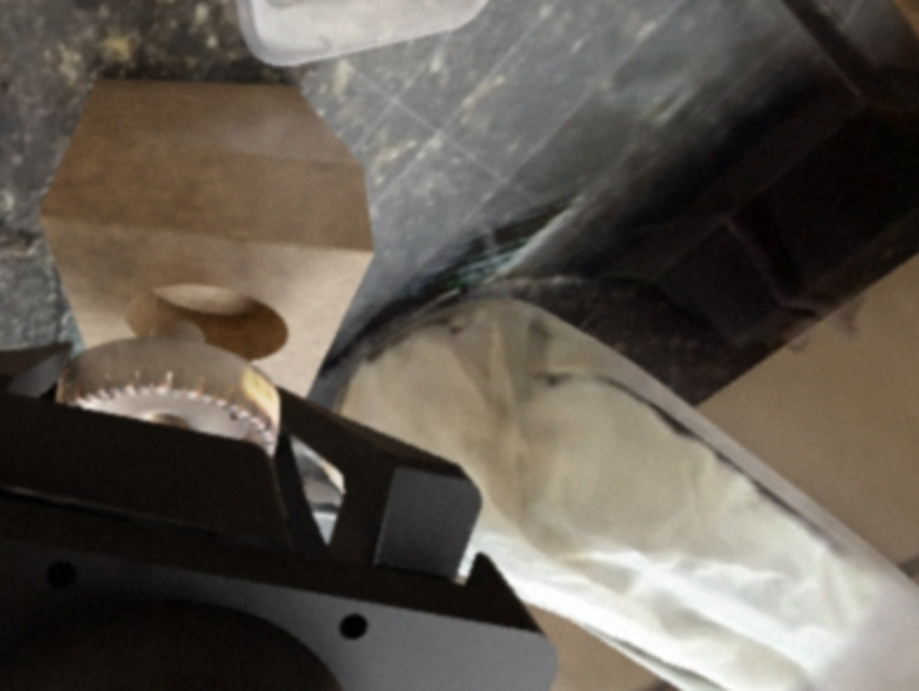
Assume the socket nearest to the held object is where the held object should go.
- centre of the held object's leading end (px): (177, 334)
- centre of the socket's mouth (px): (206, 328)
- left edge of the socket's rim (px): (125, 316)
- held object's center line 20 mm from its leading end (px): (170, 387)
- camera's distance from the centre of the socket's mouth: 19.3 cm
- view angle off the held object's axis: 57°
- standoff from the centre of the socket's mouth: 5.9 mm
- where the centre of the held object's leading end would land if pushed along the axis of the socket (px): (179, 319)
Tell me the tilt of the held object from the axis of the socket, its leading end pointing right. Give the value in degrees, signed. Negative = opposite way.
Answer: -3
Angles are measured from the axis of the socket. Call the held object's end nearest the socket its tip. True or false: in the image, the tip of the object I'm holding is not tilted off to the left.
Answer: False
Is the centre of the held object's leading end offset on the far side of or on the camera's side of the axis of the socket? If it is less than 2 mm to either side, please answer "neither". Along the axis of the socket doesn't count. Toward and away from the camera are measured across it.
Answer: camera's side
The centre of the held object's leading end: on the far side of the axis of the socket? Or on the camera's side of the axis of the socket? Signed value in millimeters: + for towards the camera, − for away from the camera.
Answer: 4.5
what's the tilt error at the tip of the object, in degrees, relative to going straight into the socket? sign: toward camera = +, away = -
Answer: -8°
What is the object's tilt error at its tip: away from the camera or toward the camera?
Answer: The tip is off by 8° away from the camera.
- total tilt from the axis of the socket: 9°
